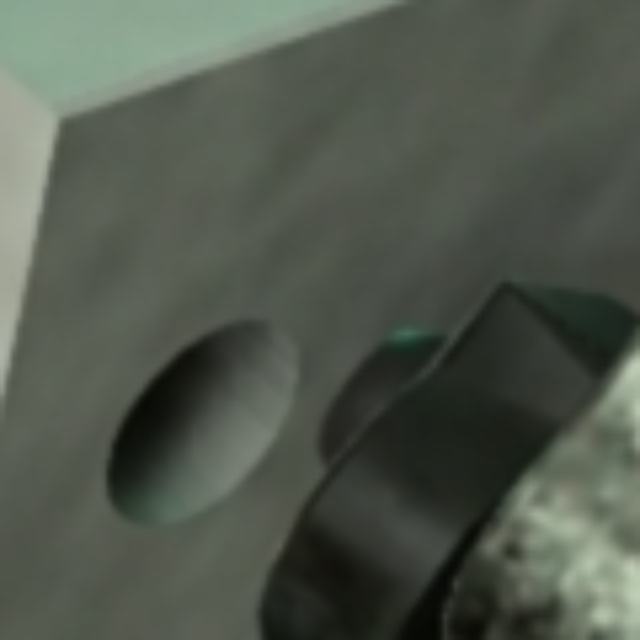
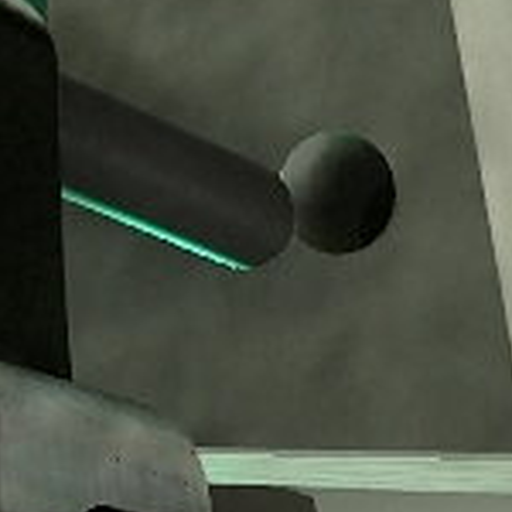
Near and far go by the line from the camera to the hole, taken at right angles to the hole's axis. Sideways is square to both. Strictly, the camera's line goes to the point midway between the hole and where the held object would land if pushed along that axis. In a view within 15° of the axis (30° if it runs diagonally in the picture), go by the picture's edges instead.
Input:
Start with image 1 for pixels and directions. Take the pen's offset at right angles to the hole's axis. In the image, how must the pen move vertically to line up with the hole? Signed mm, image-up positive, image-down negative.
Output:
-5.6 mm
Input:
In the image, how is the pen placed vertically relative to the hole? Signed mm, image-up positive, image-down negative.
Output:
+5.6 mm
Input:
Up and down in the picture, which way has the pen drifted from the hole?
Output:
Up
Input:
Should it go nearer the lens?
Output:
Yes
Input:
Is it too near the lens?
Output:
No
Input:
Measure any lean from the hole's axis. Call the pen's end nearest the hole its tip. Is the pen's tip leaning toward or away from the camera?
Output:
It's leaning toward the camera.
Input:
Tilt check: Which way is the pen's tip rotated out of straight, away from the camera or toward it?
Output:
The tip is rotated 12° toward the camera.
